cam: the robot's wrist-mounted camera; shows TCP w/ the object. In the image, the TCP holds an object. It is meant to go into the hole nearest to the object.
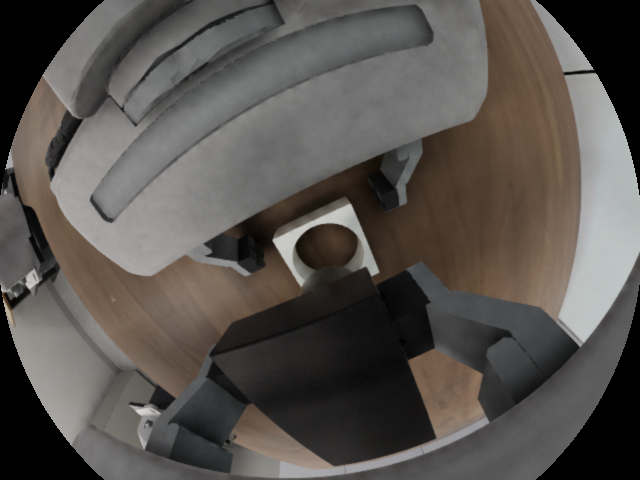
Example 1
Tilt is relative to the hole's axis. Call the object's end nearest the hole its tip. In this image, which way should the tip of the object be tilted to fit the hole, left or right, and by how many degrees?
Left, 3 degrees

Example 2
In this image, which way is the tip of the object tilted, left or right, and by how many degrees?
Right, 3 degrees

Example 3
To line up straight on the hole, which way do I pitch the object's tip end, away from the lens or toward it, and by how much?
Toward the lens, 11°

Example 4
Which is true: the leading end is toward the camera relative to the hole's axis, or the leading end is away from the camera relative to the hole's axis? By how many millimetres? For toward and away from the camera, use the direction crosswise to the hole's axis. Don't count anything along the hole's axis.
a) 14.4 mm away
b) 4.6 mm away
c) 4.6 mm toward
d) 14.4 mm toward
a
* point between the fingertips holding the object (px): [314, 325]
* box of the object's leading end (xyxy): [300, 266, 367, 326]
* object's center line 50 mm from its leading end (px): [335, 365]
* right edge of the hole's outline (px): [364, 252]
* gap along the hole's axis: 19.2 mm
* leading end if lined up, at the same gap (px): [331, 275]
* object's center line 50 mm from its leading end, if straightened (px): [345, 379]
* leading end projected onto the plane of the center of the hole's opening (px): [331, 278]
